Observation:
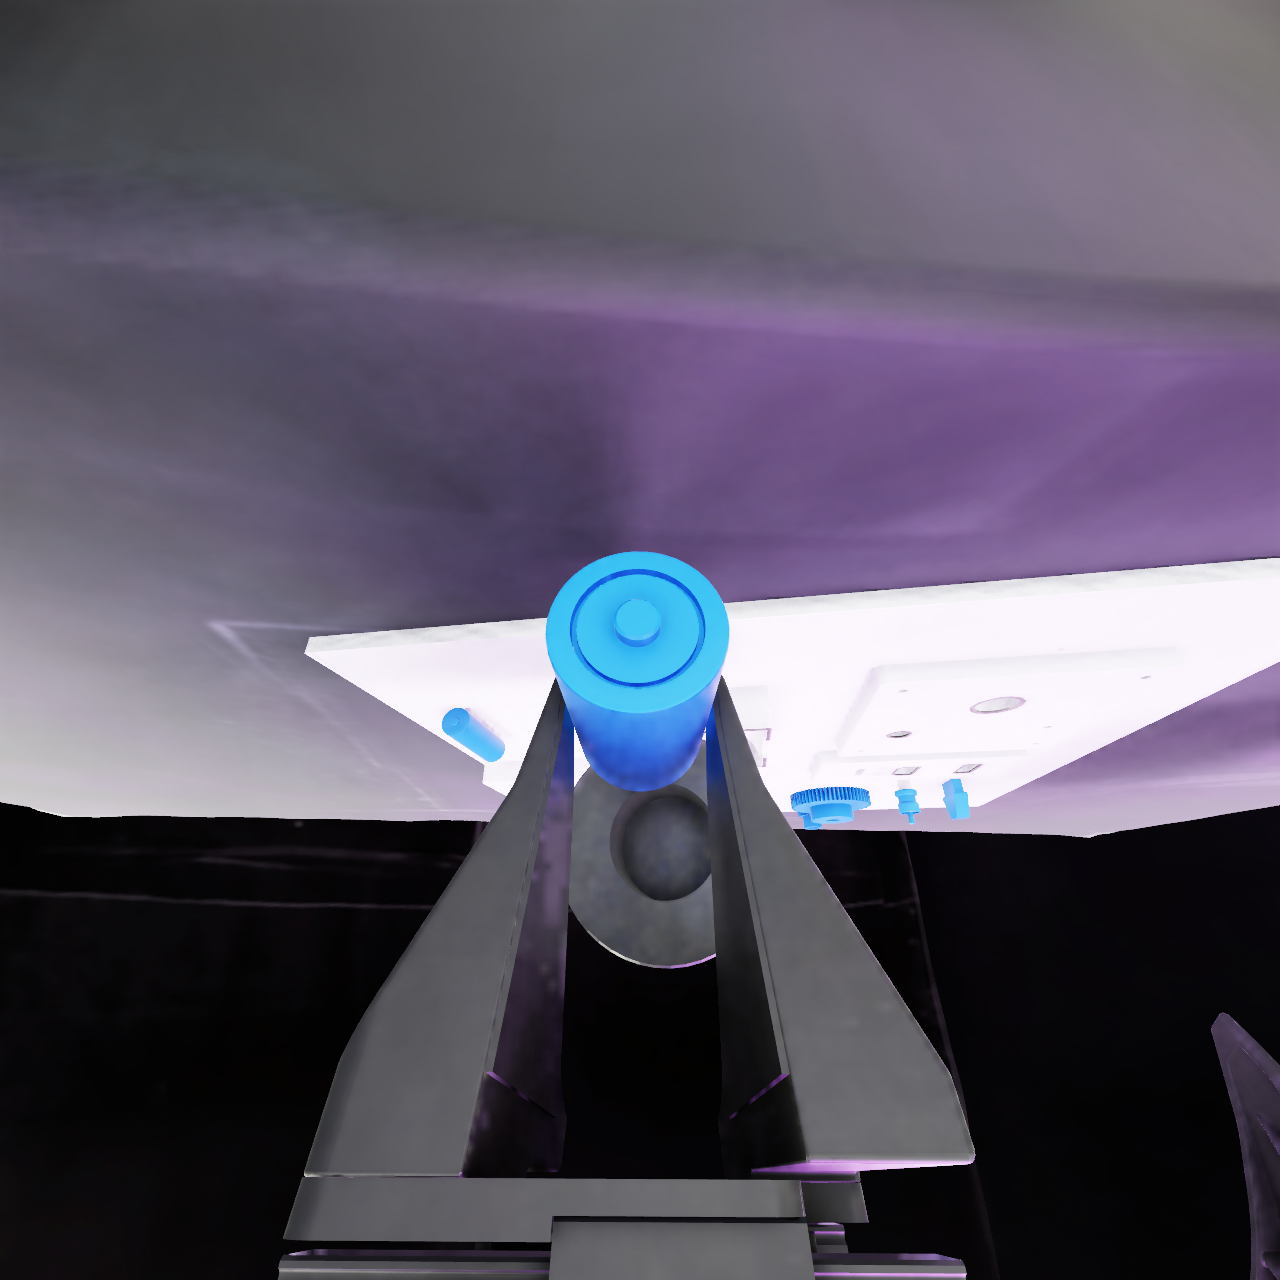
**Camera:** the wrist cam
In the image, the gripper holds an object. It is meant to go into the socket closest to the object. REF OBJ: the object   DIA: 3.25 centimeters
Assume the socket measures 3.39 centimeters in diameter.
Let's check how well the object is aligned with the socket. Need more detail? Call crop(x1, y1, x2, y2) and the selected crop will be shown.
crop(450, 560, 880, 990)
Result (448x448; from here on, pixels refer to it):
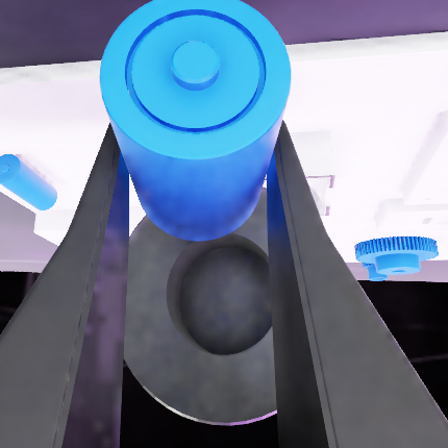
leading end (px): (198, 177)
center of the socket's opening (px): (222, 291)
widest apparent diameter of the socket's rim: 122 px
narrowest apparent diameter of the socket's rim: 113 px
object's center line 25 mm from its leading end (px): (197, 141)
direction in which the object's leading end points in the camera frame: [0.01, 0.47, 0.88]
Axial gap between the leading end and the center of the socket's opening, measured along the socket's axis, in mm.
Unclear from nearly end-on: about 24 to 43 mm. A look from the side would help.
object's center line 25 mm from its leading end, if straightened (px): (180, 142)
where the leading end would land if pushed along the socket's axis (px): (217, 213)
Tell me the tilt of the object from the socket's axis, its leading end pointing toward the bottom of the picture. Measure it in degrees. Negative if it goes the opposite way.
0
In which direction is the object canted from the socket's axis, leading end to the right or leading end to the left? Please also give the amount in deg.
9 degrees left
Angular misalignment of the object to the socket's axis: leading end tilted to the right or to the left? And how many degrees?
9 degrees left
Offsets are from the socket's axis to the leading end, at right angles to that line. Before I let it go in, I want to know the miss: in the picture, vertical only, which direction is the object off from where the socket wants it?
Up
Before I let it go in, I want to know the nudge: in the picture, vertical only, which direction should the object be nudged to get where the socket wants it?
Down
